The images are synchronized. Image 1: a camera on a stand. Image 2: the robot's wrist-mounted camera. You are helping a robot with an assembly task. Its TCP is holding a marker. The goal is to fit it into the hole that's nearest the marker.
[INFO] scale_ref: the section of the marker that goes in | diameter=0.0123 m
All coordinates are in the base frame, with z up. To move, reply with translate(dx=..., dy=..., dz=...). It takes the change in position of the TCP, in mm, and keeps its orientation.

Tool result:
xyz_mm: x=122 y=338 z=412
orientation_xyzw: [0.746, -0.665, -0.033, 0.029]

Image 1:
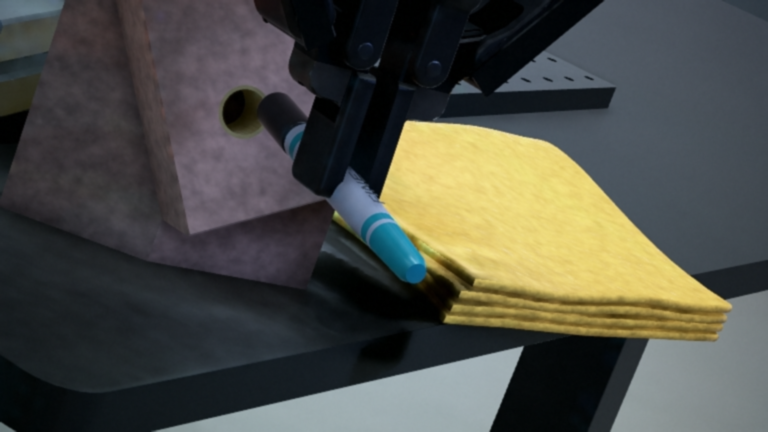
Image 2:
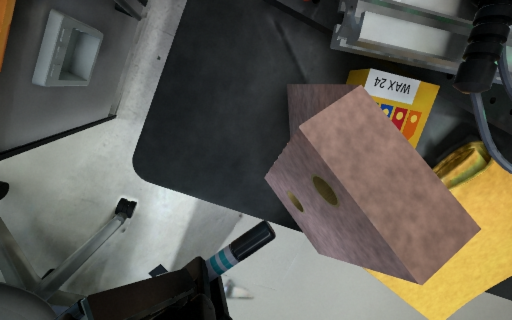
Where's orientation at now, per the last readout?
[0.746, -0.665, -0.033, 0.029]
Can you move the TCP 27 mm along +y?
translate(dx=0, dy=27, dz=0)
